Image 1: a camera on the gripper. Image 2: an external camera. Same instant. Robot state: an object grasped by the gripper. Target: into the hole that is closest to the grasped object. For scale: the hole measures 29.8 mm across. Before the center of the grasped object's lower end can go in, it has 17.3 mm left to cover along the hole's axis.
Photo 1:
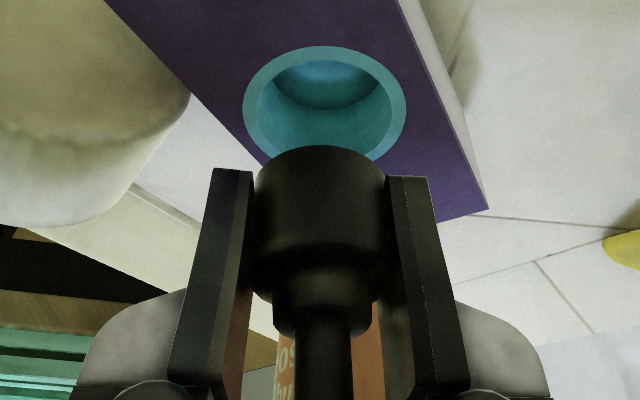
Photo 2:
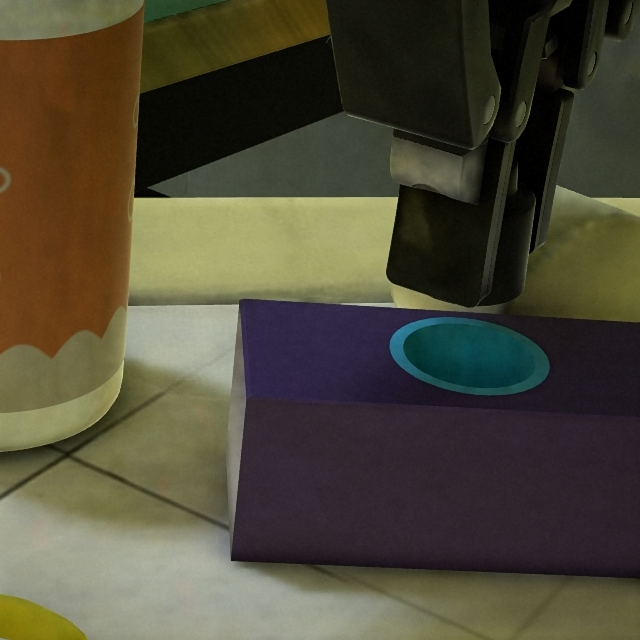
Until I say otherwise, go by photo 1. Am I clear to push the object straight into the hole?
No. Shift the object 4.3 mm to the near side. Then slide it straight in.
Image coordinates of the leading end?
(320, 190)
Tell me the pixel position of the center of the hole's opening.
(323, 118)
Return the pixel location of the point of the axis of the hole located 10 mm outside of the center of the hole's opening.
(322, 150)
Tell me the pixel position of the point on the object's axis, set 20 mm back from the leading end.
(319, 277)
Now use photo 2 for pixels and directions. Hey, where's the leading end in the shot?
(463, 279)
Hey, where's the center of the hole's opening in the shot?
(469, 354)
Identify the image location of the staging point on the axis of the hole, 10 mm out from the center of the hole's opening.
(476, 314)
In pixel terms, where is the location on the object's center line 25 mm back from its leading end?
(479, 173)
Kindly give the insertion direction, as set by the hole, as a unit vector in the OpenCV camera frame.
[-0.10, 0.89, 0.45]
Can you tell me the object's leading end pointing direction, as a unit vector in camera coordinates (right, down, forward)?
[-0.10, 0.88, 0.47]
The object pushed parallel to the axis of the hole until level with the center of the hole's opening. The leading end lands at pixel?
(452, 348)
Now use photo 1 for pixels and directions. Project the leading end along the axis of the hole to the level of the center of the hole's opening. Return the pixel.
(322, 132)
